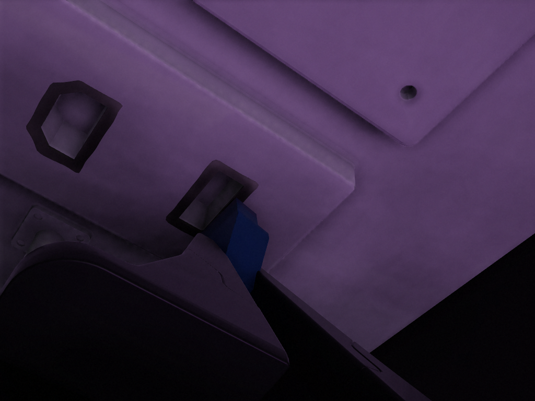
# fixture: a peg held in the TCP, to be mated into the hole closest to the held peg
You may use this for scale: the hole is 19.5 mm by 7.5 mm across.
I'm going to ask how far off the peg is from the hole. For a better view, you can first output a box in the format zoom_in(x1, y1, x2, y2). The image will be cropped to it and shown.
zoom_in(120, 130, 290, 300)
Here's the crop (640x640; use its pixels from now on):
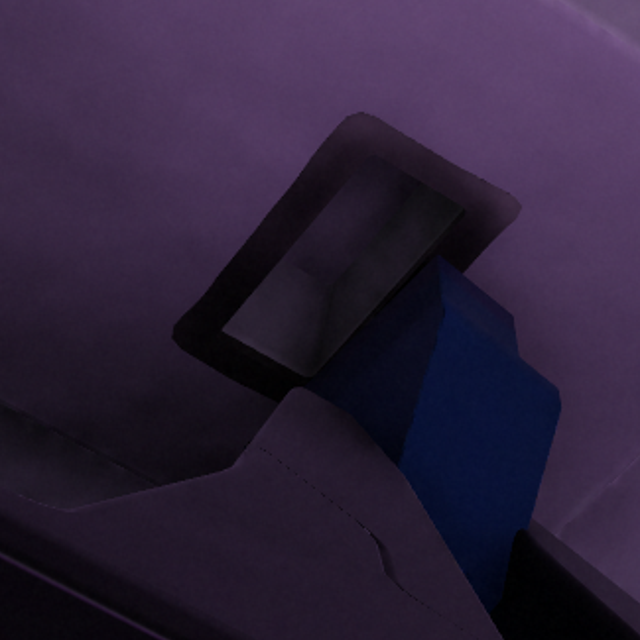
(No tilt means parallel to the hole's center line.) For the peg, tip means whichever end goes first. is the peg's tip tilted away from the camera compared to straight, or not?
yes
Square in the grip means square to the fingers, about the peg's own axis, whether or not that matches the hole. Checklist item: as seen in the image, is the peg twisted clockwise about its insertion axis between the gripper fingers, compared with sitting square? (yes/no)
Yes
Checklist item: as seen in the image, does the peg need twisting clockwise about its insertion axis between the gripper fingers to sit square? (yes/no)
No
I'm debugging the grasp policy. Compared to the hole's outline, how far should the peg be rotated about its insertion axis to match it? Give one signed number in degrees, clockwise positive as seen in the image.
-8°
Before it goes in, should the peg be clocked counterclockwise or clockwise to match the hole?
counterclockwise
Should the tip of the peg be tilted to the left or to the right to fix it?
The tip should be tilted to the right.
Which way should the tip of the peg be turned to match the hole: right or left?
Right
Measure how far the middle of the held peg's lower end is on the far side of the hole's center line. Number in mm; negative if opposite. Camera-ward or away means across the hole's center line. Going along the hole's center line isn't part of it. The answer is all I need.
3.5
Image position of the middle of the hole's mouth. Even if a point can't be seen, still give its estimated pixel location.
(338, 275)
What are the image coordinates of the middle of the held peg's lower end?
(377, 382)
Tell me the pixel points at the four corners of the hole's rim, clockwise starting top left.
(371, 150), (471, 210), (307, 390), (212, 336)
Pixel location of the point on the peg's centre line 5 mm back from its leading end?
(379, 421)
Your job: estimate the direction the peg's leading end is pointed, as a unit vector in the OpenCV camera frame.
[-0.09, -0.44, 0.89]
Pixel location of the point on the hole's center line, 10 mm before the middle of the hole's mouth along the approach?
(316, 377)
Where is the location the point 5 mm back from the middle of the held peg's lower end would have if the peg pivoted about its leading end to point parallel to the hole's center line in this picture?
(367, 435)
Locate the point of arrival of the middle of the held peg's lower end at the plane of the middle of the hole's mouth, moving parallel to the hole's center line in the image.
(387, 326)
